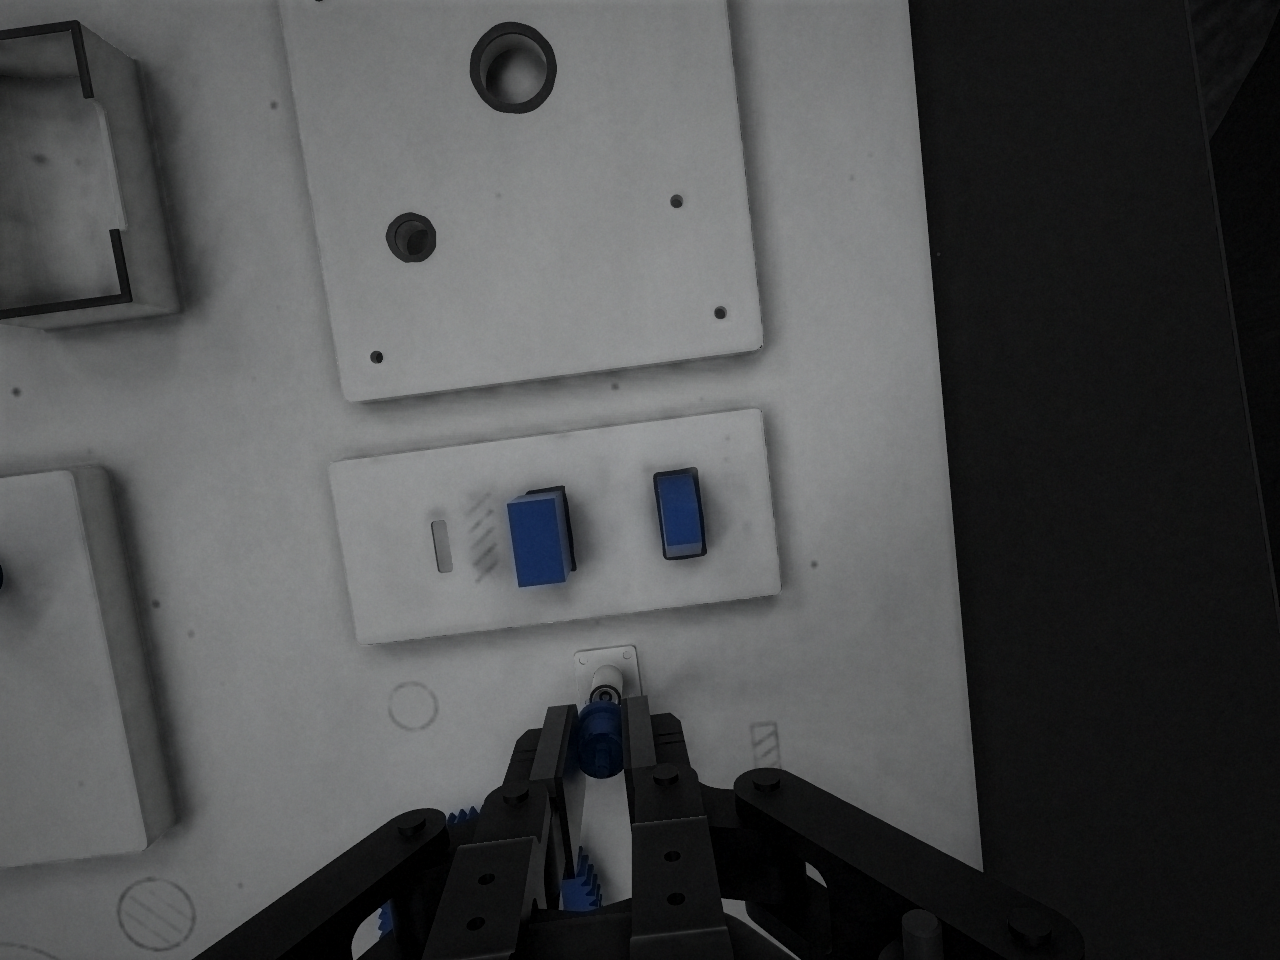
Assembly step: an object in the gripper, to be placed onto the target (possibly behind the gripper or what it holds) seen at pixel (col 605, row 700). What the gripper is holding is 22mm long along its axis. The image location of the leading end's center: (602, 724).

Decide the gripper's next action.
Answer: Tilt the object's back end 3 degrees left and 5 degrees to the near side, pivoting on its leading end. Move the object 4 mm to the near side. Then guide it straight on.

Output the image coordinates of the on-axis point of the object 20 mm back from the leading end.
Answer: (601, 768)

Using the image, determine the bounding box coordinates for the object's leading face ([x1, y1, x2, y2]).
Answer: [576, 699, 629, 748]

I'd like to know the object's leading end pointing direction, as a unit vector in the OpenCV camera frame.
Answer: [-0.04, -0.18, 0.98]

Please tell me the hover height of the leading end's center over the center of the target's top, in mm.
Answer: 4 mm

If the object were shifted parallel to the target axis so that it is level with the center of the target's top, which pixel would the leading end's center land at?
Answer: (603, 717)
